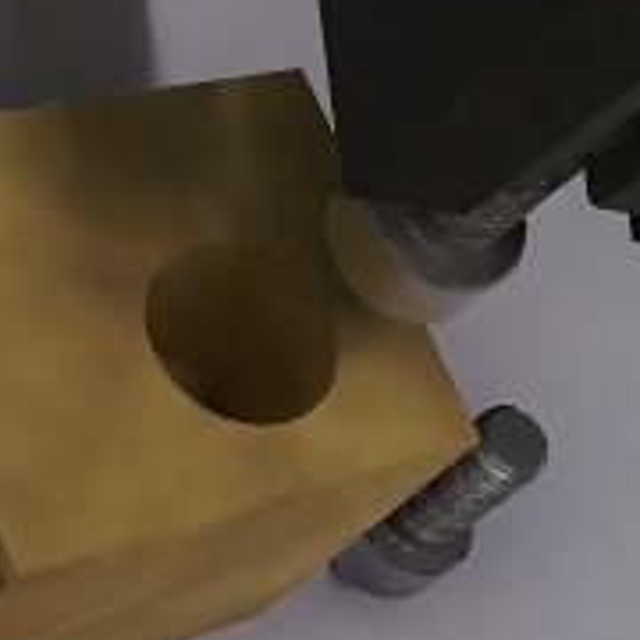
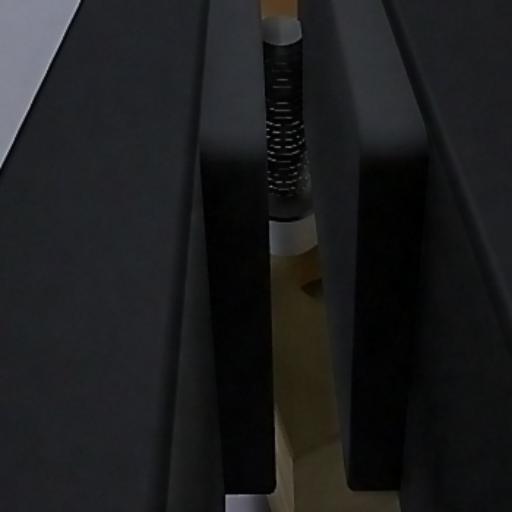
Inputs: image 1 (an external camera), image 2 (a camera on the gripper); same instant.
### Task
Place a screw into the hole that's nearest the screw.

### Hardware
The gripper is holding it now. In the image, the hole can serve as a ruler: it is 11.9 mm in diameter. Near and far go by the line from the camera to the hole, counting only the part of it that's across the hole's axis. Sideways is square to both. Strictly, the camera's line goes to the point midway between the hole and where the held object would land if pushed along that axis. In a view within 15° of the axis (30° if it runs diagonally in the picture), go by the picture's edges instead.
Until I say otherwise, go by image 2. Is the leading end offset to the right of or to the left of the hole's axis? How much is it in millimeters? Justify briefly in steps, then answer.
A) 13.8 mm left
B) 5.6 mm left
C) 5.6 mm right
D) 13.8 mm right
Leading end at (283, 217), hole at (331, 251)
Gap along the axis ≈ 9.4 mm
Pushed straight in, it lands at (285, 268)
Its miss has a component of 46.6 px to the left
Scale that way ≈ 8.3 px/mm
Offset = 46.6 / 8.3 = 5.6 mm
So: B
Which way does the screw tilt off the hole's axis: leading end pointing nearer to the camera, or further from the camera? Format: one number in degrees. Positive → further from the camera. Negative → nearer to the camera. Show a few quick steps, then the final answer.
Leading end at (283, 217)
20 mm back along its center line: (281, 77)
If it were straight, that would be at (278, 88)
The difference has a component of 10.9 px further from the camera
At about 7.59 px/mm, that's 10.9 / 7.59 = 1.4 mm
Its top leans asin(1.4 / 20) = 4° that way, so its leading end points nearer to the camera
So: -4
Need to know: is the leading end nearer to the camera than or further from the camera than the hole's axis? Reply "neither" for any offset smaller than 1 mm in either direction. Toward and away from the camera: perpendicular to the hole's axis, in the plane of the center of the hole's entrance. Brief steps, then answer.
Image 2: leading end at (283, 217), hole at (331, 251)
Image 1: leading end at (401, 247), hole at (243, 332)
Let g be the gap along the axis, d the offset away from image 2's camera, and s the offset to the right in image 2
s ≈ -5.6 mm
In image 2 it looks 2.7 mm out along the axis: 0.53 g + 0.85 d + 0.05 s = 2.7
In image 1 it looks 9.9 mm out along the axis: 0.58 g - 0.63 d - 0.51 s = 9.9
Solving: g = 9.5 mm, d = -2.4 mm
So: Nearer
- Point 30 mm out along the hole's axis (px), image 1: (492, 83)
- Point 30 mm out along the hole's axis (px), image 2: (333, 67)
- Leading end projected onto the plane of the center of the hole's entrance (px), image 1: (330, 315)
